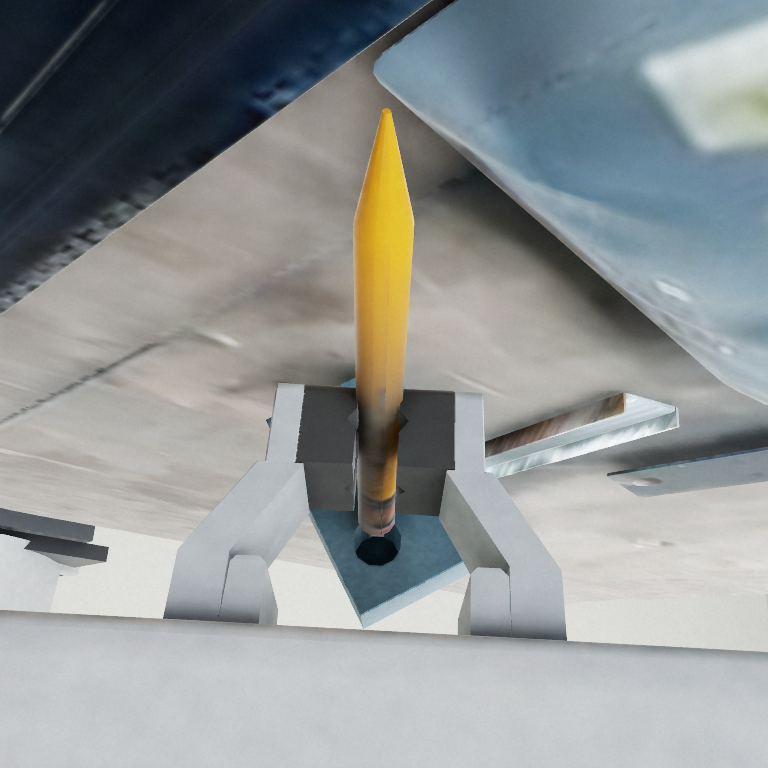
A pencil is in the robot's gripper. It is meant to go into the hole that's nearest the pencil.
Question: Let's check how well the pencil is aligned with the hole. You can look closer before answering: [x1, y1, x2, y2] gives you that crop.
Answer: [320, 460, 460, 600]
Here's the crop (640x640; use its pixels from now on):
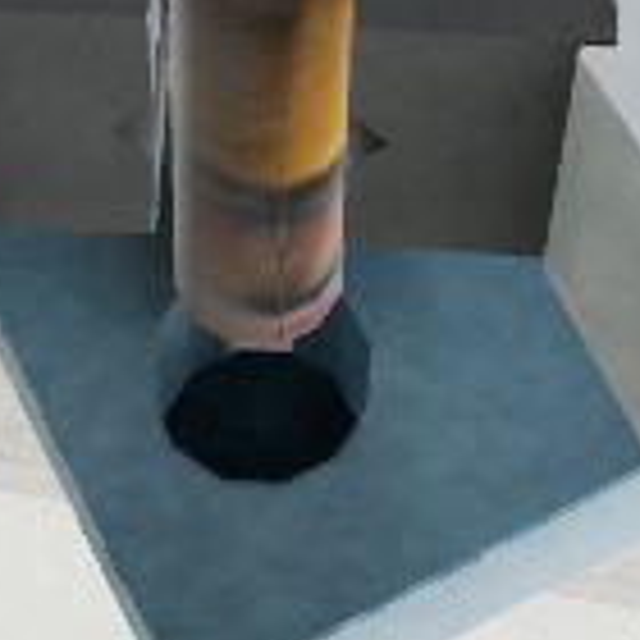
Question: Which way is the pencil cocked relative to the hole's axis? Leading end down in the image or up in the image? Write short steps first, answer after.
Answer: Leading end at (258, 286)
20 mm back along its center line: (263, 94)
If it were straight, that would be at (257, 193)
The difference has a component of 102.5 px up in the image
At about 21.89 px/mm, that's 102.5 / 21.89 = 4.7 mm
Its back end leans asin(4.7 / 20) = 14° that way, so its leading end points down in the image
Answer: Down
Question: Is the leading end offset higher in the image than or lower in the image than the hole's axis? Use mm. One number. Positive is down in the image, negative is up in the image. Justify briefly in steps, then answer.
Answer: Leading end at (258, 286), hole at (259, 370)
Gap along the axis ≈ 3.1 mm
Pushed straight in, it lands at (258, 299)
Its miss has a component of 71.6 px up in the image
Scale that way ≈ 19.94 px/mm
Offset = 71.6 / 19.94 = 3.6 mm
Answer: -3.6
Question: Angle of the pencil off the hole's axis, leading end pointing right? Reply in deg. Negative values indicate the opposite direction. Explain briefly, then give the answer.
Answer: Leading end at (258, 286)
20 mm back along its center line: (263, 94)
If it were straight, that would be at (257, 193)
The difference has a component of 5.9 px right
At about 22.35 px/mm, that's 5.9 / 22.35 = 0.3 mm
Its back end leans asin(0.3 / 20) = 1° that way, so its leading end points left
Answer: -1
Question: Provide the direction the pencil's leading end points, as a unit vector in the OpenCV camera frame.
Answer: [-0.02, 0.57, 0.82]
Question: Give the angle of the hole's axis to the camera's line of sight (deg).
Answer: 10
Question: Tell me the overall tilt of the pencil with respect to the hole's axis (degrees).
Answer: 14
